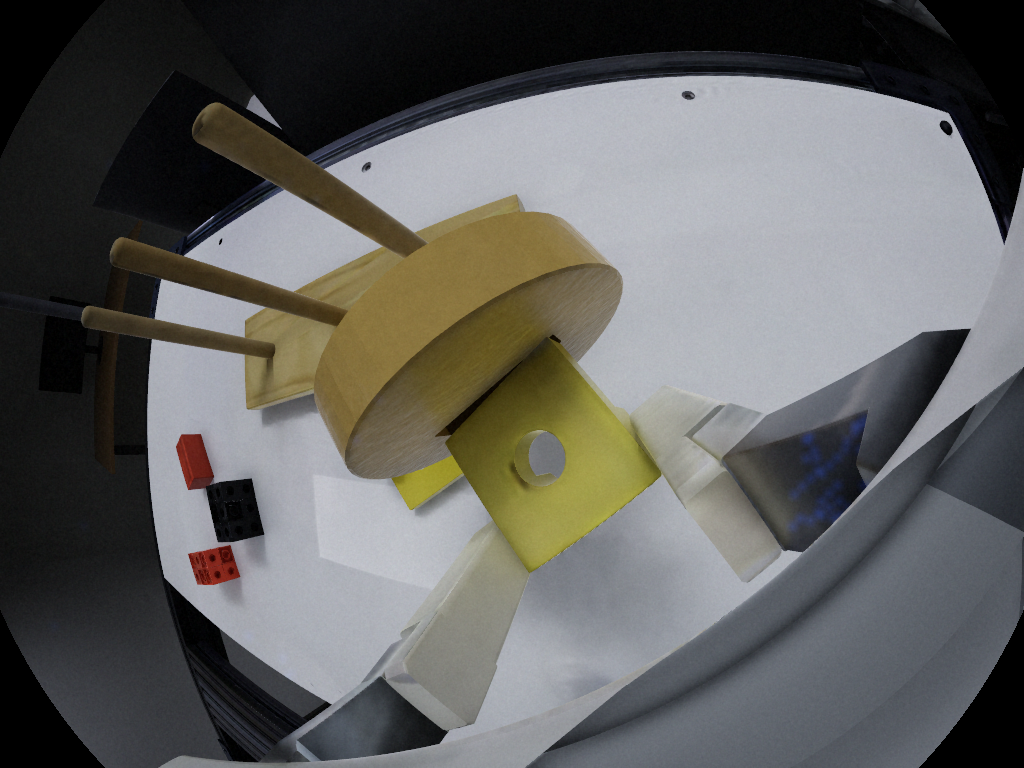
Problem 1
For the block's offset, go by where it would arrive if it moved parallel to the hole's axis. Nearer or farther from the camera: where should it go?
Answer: farther
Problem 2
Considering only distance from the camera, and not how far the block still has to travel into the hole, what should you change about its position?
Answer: Move it farther from the camera
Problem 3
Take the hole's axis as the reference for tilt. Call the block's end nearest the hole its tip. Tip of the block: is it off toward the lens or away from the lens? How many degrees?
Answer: Away from the lens, 10°
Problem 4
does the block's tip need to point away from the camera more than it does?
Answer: no
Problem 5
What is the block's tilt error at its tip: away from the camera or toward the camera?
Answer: The tip is off by 10° away from the camera.
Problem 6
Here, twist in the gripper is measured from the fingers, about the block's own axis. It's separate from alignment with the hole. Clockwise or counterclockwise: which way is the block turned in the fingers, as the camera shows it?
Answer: counterclockwise
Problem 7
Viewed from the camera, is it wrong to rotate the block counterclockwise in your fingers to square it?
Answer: Yes
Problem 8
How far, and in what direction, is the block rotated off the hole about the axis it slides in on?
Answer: 7 degrees counterclockwise
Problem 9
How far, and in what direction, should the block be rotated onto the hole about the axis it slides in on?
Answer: 7 degrees clockwise
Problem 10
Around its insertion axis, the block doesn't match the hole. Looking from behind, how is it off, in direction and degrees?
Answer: Counter-clockwise by 7°
